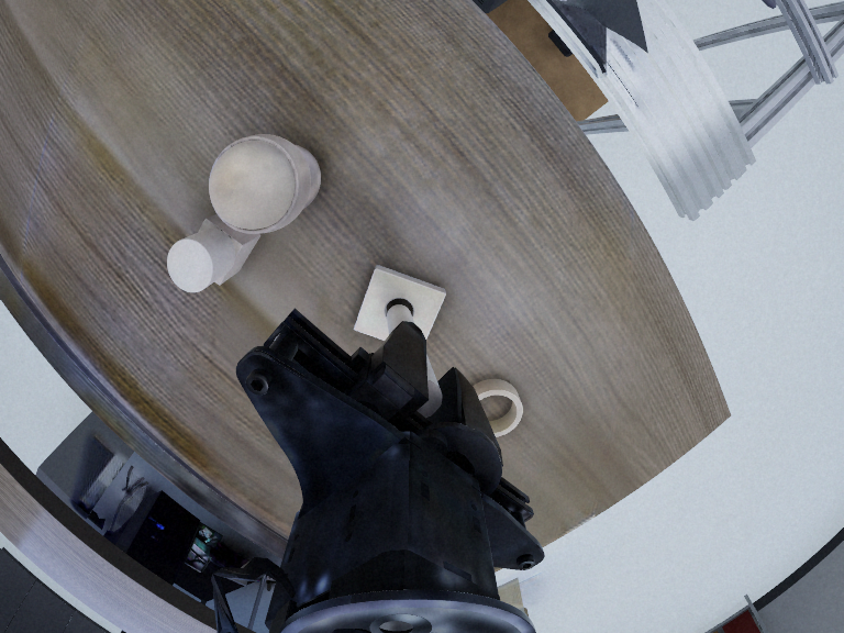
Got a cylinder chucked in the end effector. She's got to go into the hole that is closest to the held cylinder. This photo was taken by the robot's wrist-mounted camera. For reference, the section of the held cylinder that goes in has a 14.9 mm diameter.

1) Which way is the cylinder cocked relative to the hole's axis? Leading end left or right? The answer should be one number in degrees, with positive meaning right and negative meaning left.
-6
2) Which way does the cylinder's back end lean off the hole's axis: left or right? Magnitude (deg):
right, 6 deg
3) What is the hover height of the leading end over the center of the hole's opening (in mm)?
3.5 mm
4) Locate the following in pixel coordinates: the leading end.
[398, 316]
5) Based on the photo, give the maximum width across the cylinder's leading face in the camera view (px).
25 px
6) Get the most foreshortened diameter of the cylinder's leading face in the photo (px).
24 px
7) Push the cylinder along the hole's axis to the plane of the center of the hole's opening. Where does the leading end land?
[399, 314]
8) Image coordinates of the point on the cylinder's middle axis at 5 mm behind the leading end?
[399, 318]
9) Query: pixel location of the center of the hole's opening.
[399, 311]
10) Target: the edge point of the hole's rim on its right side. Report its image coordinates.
[413, 313]
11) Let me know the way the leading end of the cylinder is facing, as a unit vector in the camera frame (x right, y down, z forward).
[-0.13, -0.23, 0.96]
